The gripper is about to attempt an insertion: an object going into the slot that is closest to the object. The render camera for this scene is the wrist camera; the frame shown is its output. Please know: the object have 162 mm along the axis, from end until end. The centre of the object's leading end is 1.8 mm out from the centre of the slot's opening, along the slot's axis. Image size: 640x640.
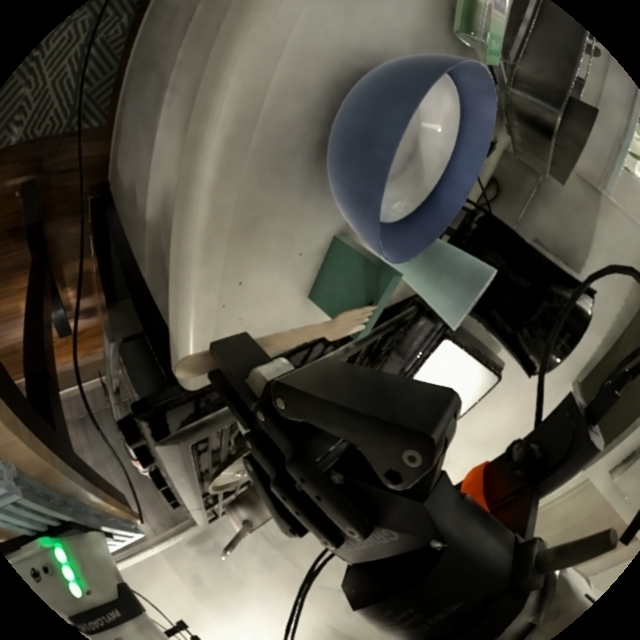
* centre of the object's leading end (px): (370, 316)
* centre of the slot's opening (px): (364, 312)
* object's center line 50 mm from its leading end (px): (331, 327)
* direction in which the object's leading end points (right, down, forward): [0.69, -0.17, 0.70]
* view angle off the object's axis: 35°
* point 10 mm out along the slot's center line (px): (358, 315)
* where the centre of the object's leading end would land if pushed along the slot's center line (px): (371, 316)
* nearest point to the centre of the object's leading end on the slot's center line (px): (363, 313)
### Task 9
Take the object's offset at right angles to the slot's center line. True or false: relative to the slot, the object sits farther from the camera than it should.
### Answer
False
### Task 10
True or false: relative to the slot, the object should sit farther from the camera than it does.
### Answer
True
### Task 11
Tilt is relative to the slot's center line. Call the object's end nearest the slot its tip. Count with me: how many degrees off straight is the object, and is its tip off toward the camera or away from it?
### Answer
2 degrees, toward the camera.
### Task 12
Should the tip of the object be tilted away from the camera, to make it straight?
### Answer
Yes
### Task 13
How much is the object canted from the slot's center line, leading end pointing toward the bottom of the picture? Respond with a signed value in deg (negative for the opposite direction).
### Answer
4
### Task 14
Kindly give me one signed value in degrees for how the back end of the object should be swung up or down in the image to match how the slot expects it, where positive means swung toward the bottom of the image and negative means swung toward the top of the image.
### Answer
+4°
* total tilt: 4°
